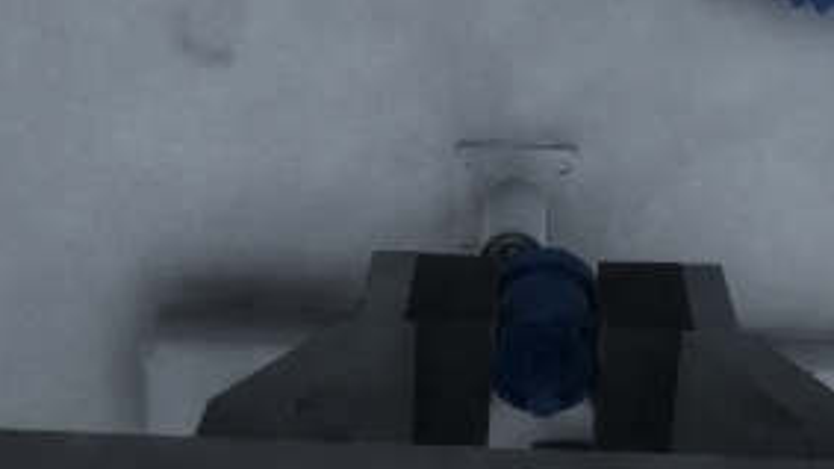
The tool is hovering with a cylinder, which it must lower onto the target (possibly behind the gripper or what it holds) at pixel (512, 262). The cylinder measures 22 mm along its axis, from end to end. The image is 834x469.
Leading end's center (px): x=542, y=295
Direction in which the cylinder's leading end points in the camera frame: [-0.03, -0.31, 0.95]
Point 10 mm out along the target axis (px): x=510, y=305
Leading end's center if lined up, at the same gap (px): x=511, y=282
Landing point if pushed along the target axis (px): x=543, y=275
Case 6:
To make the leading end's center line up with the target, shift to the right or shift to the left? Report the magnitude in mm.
3.9 mm left
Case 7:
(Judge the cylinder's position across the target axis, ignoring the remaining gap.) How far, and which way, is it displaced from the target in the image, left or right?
3.9 mm right
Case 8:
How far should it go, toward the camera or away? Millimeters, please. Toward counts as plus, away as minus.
+1.9 mm
